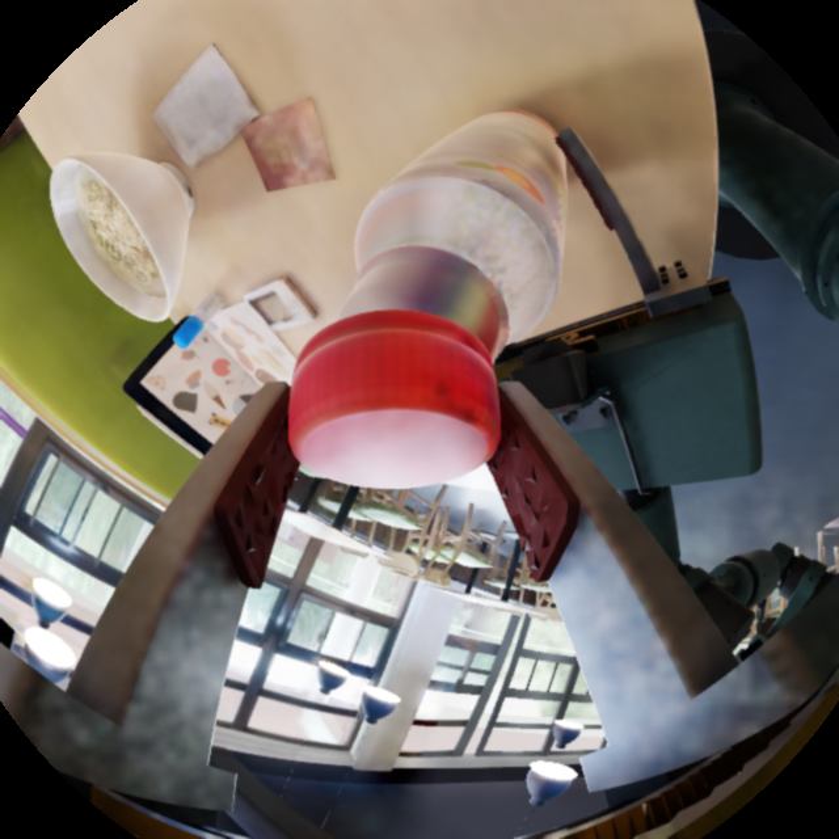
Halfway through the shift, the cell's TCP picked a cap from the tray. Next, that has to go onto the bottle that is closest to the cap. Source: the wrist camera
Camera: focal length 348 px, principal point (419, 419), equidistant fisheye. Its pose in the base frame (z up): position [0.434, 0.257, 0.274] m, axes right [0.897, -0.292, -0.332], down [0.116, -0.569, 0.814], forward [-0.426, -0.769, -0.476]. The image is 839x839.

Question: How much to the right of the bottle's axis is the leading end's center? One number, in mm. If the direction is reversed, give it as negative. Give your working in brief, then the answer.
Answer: Leading end at (393, 381), bottle at (409, 354)
Gap along the axis ≈ 8.4 mm
Pushed straight on, it lands at (408, 353)
Its miss has a component of 2.0 px to the left
Scale that way ≈ 4.51 px/mm
Offset = 2.0 / 4.51 = 0.4 mm
Final answer: -0.4
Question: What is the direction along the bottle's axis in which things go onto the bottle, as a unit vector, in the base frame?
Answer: [0.00, 0.00, -1.00]
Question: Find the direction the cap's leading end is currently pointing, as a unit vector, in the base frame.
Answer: [-0.36, 0.13, -0.93]
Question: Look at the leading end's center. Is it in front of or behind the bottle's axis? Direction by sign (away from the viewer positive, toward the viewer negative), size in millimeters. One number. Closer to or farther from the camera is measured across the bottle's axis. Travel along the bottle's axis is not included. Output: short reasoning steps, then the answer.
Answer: Leading end at (393, 381), bottle at (409, 354)
Gap along the axis ≈ 8.4 mm
Pushed straight on, it lands at (408, 353)
Its miss has a component of 0.0 px toward the viewer
Scale that way ≈ 2.75 px/mm
Offset = 0.0 / 2.75 = 0.0 mm
Final answer: 0.0
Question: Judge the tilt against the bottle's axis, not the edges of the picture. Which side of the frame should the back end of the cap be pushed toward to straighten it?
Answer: Left
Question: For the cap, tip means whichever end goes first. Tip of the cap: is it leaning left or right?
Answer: Left.
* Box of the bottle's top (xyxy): [337, 289, 489, 403]
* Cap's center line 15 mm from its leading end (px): (394, 447)
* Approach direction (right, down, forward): [0.33, -0.81, 0.48]
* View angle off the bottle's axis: 52°
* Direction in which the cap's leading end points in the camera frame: [-0.05, -0.87, 0.50]
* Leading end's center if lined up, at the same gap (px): (395, 382)
